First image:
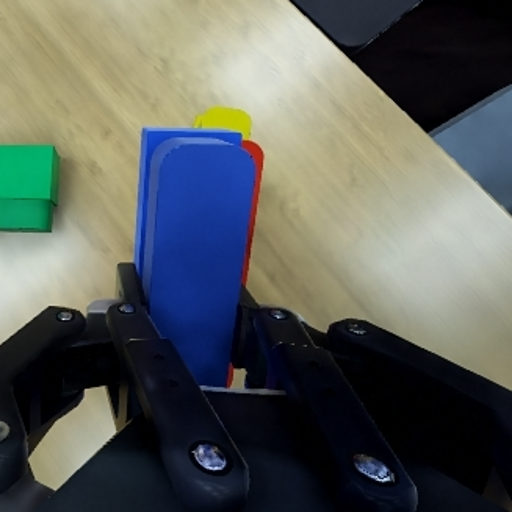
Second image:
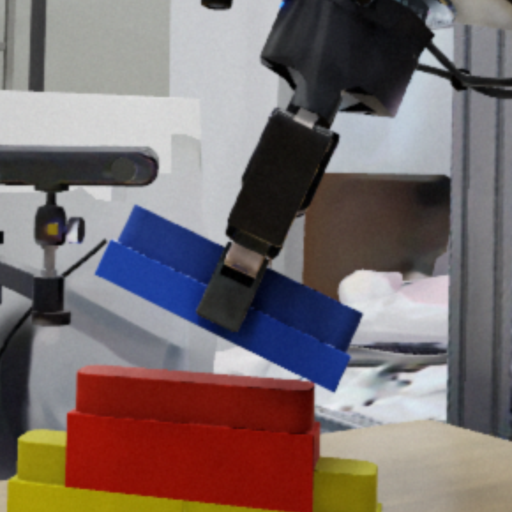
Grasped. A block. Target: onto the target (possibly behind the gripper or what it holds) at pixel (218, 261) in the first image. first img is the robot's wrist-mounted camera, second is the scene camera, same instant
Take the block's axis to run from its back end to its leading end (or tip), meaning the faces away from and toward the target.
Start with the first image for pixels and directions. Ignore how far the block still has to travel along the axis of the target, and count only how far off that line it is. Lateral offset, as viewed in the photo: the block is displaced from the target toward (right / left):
Left

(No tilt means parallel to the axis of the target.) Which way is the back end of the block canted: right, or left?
It's canted right.

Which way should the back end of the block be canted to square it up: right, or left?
It should be canted left.

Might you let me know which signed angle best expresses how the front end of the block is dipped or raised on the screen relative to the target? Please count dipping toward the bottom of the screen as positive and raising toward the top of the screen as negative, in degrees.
-24°

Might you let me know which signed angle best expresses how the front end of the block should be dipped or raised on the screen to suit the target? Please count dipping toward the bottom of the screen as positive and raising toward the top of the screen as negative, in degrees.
+24°

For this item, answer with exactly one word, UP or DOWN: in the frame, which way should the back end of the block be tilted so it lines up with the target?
UP

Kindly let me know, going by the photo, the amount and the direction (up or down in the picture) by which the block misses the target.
Down, 9.8 mm

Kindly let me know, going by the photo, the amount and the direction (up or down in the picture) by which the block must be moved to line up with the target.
Up, 9.8 mm

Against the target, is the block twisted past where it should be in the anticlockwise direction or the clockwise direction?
anticlockwise

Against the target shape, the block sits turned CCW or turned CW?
CCW
